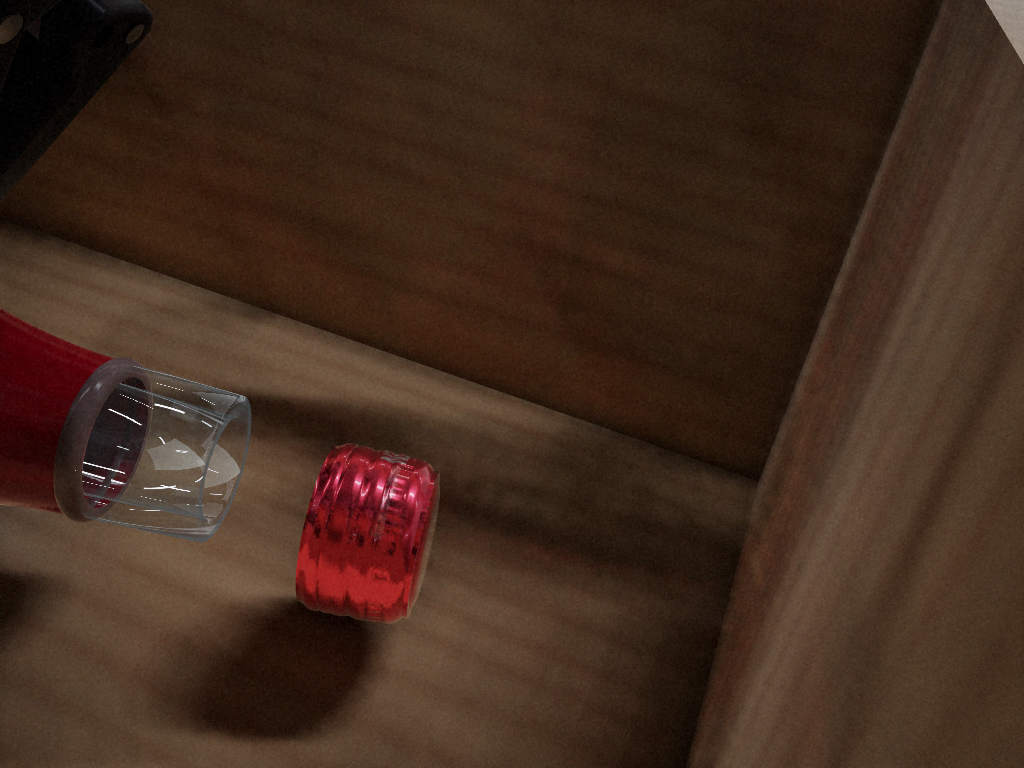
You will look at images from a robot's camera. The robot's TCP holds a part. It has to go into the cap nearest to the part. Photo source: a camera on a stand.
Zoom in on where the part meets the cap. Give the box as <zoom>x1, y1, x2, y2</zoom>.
<zoom>0, 200, 440, 640</zoom>
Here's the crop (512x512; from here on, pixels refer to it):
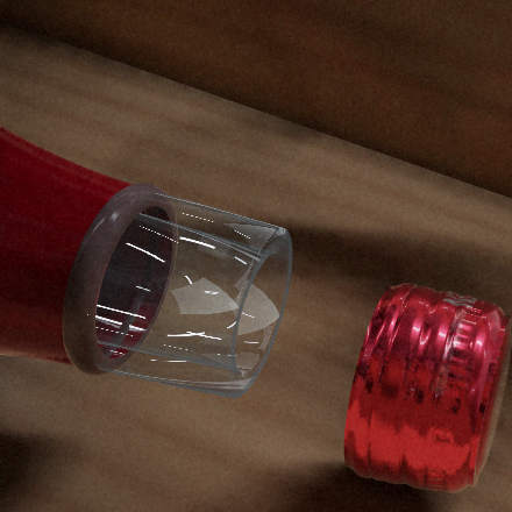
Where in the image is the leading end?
(260, 312)
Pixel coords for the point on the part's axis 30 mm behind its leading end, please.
(51, 260)
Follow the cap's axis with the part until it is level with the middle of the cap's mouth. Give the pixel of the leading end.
(372, 335)
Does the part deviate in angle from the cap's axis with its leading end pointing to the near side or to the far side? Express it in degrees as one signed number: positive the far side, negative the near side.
+1.2
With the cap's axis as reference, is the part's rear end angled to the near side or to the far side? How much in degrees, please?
Near side, 1.2°
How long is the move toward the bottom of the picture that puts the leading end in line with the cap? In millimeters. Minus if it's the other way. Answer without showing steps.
+5.5
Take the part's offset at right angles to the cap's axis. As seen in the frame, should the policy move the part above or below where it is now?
Below
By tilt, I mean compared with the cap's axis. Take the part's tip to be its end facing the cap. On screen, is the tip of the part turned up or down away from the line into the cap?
down
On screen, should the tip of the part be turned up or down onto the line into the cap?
up
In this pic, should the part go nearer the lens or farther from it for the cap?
Farther
